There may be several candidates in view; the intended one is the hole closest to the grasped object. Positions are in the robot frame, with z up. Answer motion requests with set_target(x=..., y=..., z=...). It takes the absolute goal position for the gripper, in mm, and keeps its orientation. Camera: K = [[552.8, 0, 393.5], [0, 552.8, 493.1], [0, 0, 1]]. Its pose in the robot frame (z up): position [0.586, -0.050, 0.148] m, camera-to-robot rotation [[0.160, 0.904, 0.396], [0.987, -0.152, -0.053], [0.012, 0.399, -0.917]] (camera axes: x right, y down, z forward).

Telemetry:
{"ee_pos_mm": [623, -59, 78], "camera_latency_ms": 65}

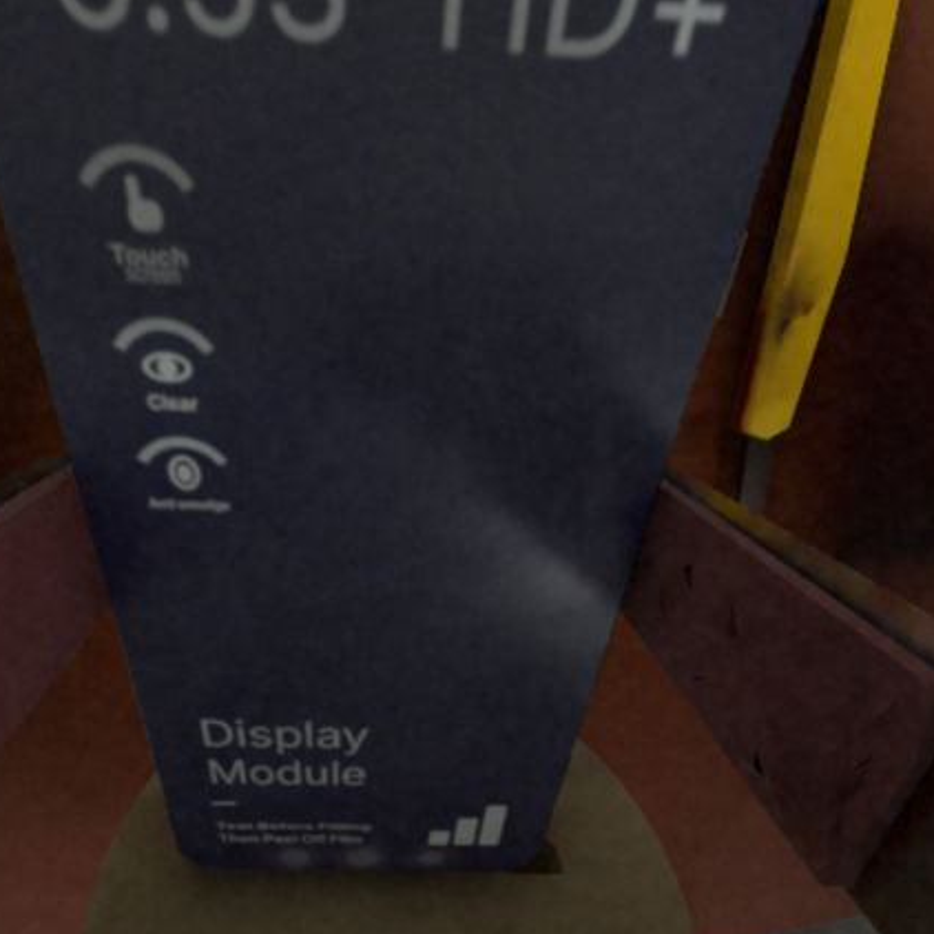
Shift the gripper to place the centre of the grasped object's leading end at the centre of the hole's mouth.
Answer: set_target(x=628, y=-52, z=75)
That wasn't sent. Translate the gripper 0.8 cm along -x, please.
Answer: set_target(x=615, y=-59, z=78)
